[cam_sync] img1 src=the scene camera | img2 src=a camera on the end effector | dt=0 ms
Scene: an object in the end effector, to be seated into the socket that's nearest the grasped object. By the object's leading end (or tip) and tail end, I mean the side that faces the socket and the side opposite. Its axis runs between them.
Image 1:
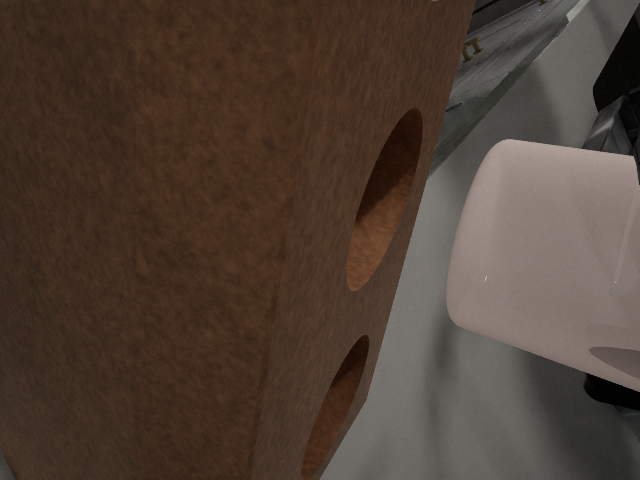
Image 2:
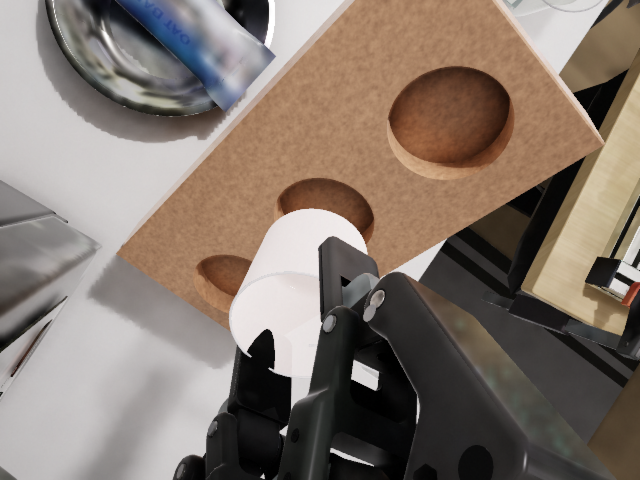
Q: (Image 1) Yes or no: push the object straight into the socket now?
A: No. Tilt the object's tail end 5° down in the image and 7° away from the camera, pivoting on its leading end. Then slide it straight in.
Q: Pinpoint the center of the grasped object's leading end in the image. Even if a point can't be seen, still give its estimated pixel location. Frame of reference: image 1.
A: [474, 231]
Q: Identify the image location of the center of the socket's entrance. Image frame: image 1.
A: [387, 202]
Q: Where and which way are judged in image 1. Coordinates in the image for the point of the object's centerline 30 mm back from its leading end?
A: [614, 266]
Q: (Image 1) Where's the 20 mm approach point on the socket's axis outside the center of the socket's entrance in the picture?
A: [466, 229]
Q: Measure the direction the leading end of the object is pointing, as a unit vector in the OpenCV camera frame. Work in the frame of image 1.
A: [-0.87, -0.25, 0.42]
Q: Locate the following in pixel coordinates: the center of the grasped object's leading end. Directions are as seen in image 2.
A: [315, 251]
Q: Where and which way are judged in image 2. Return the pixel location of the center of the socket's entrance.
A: [323, 221]
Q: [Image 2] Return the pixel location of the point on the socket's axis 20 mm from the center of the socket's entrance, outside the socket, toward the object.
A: [316, 249]
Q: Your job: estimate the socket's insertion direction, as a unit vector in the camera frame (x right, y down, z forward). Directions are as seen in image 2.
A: [0.16, -0.64, 0.76]
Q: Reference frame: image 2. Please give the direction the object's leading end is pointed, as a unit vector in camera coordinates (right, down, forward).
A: [0.12, -0.53, 0.84]
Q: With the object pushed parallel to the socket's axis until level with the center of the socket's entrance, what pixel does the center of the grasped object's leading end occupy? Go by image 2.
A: [323, 220]
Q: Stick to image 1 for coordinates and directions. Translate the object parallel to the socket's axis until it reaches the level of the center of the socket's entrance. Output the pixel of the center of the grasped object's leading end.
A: [387, 201]
